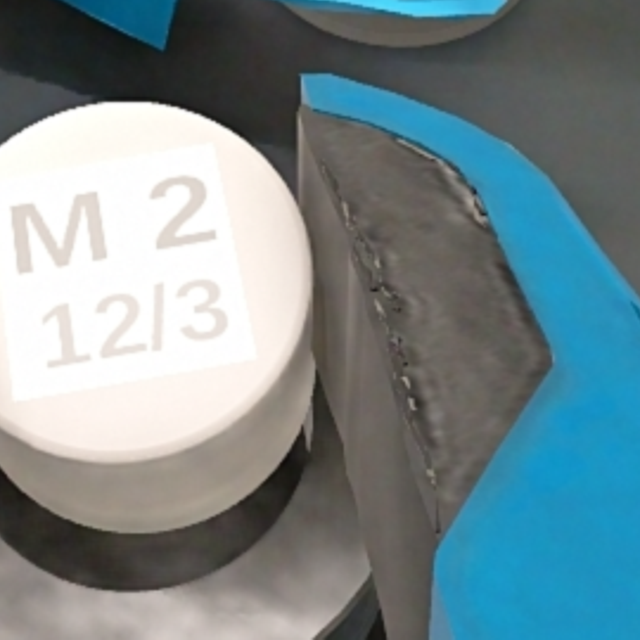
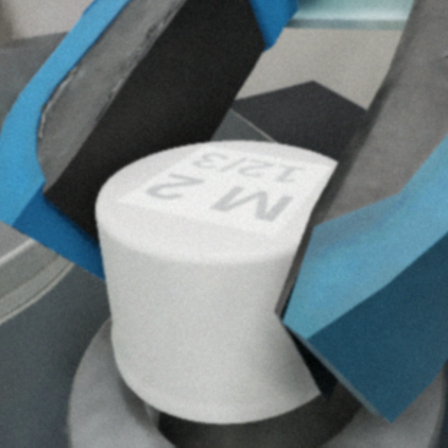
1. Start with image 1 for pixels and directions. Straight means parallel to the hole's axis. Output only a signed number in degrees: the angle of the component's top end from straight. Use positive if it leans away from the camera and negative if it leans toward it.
-7
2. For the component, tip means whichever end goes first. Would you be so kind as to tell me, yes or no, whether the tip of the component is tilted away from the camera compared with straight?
Yes
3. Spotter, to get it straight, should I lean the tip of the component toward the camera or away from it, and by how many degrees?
Toward the camera, 7°
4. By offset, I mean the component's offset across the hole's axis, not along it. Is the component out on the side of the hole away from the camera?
Yes
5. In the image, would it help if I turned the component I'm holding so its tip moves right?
No
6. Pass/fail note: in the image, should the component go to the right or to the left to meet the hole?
To the left
